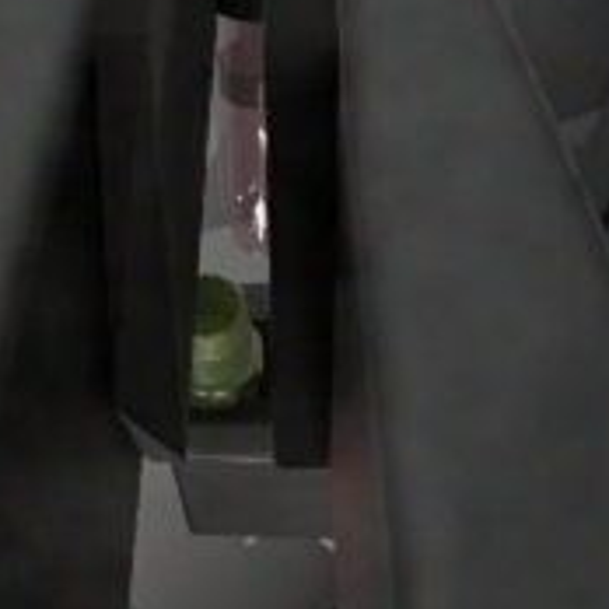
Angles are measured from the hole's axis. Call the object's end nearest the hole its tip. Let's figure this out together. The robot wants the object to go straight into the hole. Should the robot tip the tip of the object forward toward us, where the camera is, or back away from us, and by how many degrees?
Back away from us, 12 degrees.

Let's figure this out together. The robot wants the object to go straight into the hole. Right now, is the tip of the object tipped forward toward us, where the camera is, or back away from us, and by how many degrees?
Forward toward us, 12 degrees.

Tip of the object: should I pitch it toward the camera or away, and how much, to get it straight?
Away, 12°

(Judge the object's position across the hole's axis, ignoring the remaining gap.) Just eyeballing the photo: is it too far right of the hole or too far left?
It's too far right.

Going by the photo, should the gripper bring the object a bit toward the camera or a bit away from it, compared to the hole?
A bit toward the camera, 6 mm.
